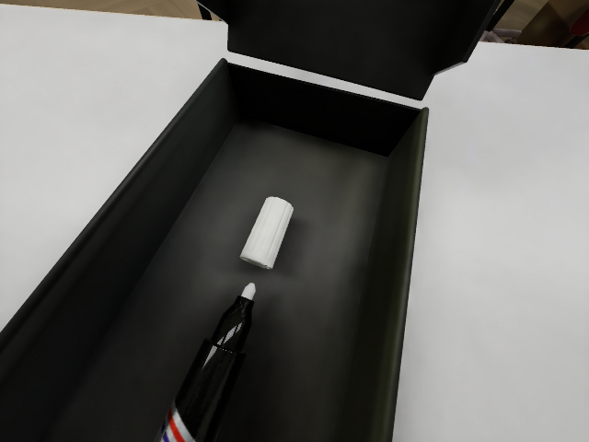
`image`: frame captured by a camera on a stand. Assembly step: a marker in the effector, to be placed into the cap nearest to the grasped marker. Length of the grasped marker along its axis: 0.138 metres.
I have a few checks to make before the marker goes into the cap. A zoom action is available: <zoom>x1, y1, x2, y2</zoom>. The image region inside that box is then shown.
<zoom>180, 250, 310, 380</zoom>
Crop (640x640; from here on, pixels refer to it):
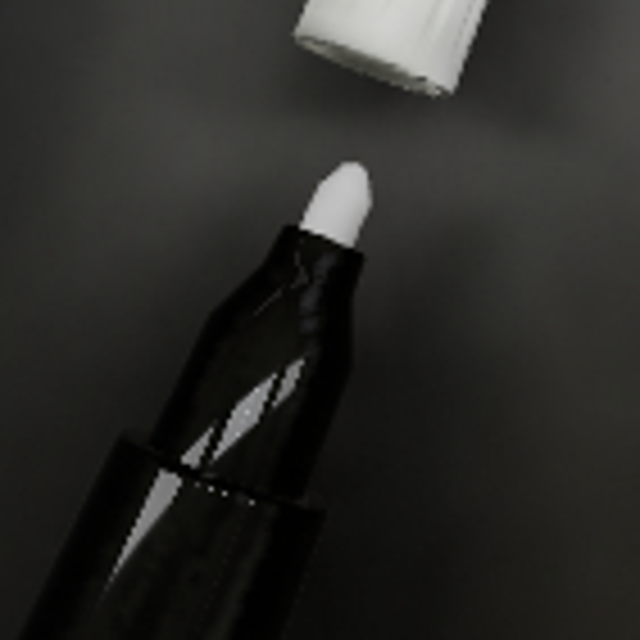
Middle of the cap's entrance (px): [372, 68]
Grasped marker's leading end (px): [358, 163]
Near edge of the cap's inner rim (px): [374, 61]
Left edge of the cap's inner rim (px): [303, 43]
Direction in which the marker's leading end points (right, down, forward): [0.31, -0.81, 0.50]
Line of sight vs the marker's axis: 81 deg
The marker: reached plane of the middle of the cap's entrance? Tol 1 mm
No
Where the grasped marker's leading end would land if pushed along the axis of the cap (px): [393, 75]
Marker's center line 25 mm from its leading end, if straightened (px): [213, 525]
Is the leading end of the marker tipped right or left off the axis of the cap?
Right
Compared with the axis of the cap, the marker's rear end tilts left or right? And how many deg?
Left, 2 deg
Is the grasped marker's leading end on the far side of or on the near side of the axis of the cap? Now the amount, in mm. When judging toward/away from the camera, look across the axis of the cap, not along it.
Can't tell exactly from this view: somewhere between 10.0 mm to the near side and 5.0 mm to the far side. A closer look or another angle would help.
